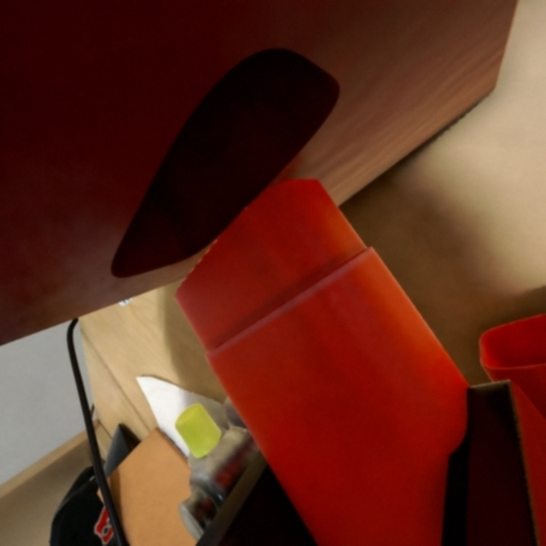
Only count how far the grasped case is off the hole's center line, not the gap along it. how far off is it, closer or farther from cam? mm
farther, 16.6 mm

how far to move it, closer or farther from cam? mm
closer, 16.6 mm

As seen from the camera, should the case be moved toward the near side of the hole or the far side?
near

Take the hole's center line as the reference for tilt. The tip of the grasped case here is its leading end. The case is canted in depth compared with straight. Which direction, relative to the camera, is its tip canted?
Away from the camera

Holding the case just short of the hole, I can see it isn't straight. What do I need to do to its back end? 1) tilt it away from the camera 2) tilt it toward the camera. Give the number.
1

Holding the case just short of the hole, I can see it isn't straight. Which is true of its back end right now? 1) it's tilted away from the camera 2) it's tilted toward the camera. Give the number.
2

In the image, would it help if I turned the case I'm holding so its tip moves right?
Yes

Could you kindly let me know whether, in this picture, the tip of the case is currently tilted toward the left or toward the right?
The tip is tilted toward the left.

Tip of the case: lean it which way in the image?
Right
